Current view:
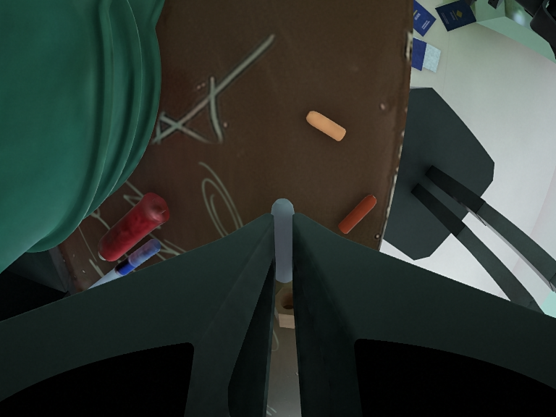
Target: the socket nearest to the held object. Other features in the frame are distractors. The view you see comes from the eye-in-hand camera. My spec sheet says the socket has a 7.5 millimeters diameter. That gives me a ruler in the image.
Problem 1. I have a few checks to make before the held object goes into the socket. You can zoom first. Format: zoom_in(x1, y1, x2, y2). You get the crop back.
zoom_in(200, 190, 340, 330)
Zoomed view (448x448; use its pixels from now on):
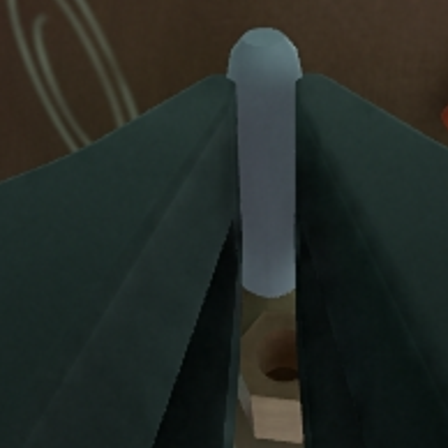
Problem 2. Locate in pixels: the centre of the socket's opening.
[284, 355]
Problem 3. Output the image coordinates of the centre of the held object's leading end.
[270, 278]
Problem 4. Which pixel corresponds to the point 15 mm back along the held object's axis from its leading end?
[267, 161]
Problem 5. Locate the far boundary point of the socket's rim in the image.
[284, 329]
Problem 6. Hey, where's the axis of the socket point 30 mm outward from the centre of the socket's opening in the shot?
[285, 260]
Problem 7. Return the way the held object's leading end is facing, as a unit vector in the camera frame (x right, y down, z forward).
[0.04, 0.88, 0.47]
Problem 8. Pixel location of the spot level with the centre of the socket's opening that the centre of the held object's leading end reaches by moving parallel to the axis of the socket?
[272, 357]
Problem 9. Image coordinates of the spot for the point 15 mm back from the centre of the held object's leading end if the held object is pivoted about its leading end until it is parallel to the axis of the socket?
[268, 210]
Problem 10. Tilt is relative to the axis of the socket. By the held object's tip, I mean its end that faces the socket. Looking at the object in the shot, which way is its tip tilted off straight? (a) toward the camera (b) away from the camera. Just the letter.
a
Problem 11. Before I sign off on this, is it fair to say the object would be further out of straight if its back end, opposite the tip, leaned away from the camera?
Yes
